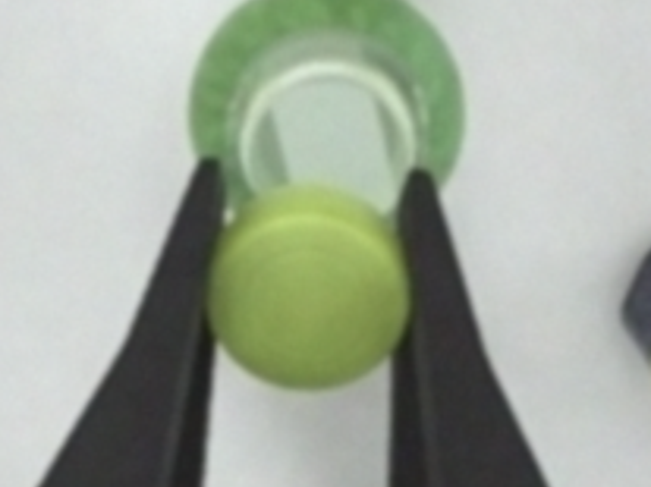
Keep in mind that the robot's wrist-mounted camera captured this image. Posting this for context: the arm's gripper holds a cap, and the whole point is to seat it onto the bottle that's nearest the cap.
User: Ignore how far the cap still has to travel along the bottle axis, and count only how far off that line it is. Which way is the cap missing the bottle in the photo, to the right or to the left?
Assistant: It's missing it to the left.
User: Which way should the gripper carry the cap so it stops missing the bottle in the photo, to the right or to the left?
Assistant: It should carry it to the right.
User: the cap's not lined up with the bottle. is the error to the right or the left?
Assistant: to the left
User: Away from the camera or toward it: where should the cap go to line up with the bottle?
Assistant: Toward it
